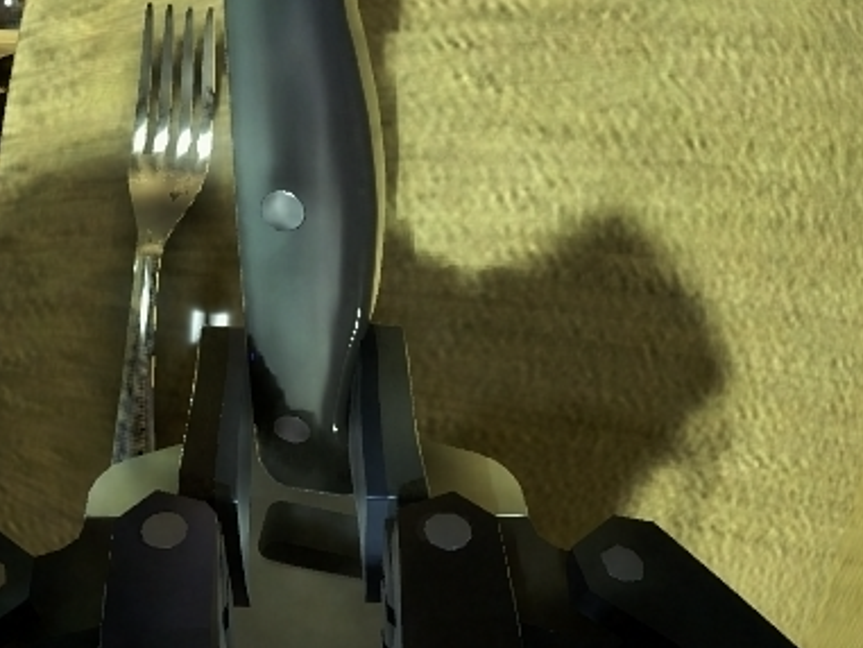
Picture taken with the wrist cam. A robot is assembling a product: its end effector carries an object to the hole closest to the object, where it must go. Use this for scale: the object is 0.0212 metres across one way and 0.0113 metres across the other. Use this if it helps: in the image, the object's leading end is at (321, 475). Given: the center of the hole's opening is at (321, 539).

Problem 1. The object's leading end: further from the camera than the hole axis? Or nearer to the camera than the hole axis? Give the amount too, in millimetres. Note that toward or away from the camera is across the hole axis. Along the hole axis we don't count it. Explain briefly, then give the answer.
Leading end at (321, 475), hole at (321, 539)
Gap along the axis ≈ 24.9 mm
Pushed straight in, it lands at (308, 548)
Its miss has a component of 11.3 px nearer to the camera
Scale that way ≈ 4.01 px/mm
Offset = 11.3 / 4.01 = 2.8 mm
=> Nearer, 2.8 mm
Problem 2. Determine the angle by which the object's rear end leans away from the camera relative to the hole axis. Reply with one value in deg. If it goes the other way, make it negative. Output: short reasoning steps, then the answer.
If it were straight, the object would be seen about 38° from end-on
It's seen about 43° from end-on
Its rear end leans 43 - 38 = 5° further from the camera, so its leading end points nearer to the camera
=> 5
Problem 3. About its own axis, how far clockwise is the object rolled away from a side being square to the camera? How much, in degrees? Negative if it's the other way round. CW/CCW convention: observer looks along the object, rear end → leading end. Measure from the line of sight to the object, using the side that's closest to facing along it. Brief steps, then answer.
Across its leading end, its midline runs from (283, 470) to (360, 481)
Square to the camera, that would run from (282, 476) to (361, 474)
So it's rolled about 13° clockwise
=> 13
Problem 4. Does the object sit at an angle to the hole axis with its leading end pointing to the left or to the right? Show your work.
Leading end at (321, 475)
50 mm back along its center line: (316, 229)
If it were straight, that would be at (365, 249)
The difference has a component of 52.3 px to the left
At about 7.33 px/mm, that's 52.3 / 7.33 = 7.1 mm
Its rear end leans asin(7.1 / 50) = 8° that way, so its leading end points to the right
=> Right
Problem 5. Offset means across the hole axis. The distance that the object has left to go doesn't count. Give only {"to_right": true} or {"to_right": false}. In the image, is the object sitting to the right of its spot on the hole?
{"to_right": false}
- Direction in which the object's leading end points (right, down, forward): [-0.01, 0.71, 0.70]
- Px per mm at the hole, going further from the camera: 4.0
